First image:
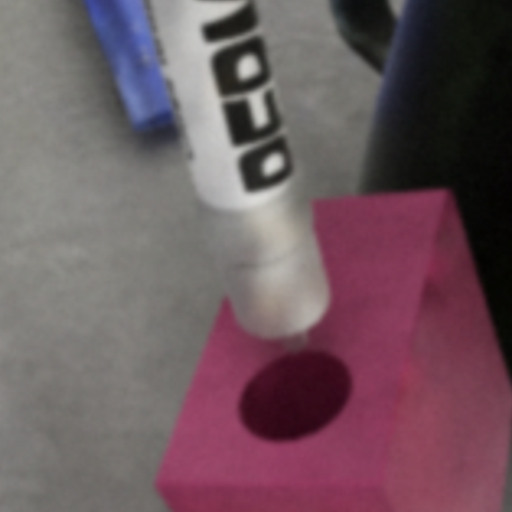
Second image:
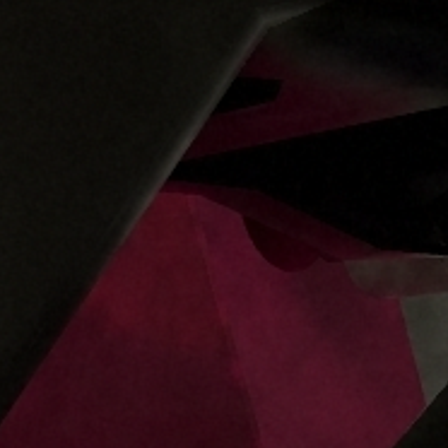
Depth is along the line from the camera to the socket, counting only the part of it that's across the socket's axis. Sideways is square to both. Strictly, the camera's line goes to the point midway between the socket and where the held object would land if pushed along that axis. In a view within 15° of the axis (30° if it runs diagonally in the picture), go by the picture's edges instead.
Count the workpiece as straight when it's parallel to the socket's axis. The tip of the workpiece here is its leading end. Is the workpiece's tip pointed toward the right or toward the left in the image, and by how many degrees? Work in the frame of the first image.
Toward the left, 5°
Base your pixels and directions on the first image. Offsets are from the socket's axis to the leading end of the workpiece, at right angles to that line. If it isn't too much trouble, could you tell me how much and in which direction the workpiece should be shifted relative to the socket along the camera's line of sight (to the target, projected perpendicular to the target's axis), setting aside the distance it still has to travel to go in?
5 mm toward the camera
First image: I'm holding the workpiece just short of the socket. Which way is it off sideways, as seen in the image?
Right.
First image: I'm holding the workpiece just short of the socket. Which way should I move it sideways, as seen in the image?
Left.
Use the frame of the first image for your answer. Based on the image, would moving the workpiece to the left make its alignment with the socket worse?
No
